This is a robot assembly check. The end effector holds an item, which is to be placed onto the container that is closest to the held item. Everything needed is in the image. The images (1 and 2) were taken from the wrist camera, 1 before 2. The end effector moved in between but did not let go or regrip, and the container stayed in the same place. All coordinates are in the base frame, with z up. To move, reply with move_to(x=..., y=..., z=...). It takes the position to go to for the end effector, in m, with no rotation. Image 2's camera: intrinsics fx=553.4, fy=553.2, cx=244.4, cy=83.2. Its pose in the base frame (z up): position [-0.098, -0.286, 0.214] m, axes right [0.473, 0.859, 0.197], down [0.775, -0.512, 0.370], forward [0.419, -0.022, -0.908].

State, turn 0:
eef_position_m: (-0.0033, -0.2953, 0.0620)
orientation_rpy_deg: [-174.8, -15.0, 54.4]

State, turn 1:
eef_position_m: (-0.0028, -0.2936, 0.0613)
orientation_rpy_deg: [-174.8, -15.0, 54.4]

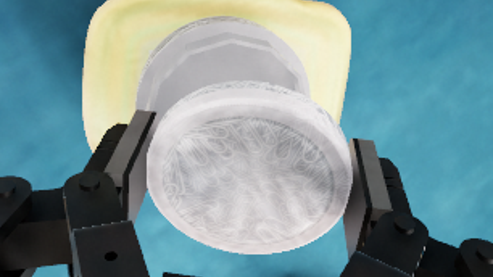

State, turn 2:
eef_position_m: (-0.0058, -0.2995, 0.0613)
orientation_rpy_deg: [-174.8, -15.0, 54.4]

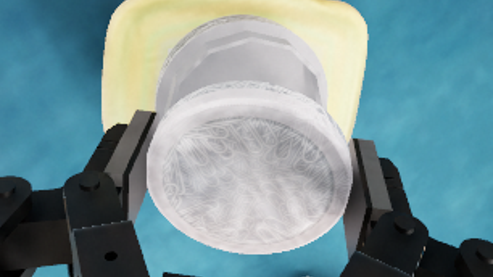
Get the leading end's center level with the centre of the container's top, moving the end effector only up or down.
move_to(x=-0.0058, y=-0.2995, z=0.0426)
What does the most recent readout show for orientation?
[-174.8, -15.0, 54.4]
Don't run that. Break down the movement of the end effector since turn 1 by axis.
(-0.0030, -0.0059, 0.0000)
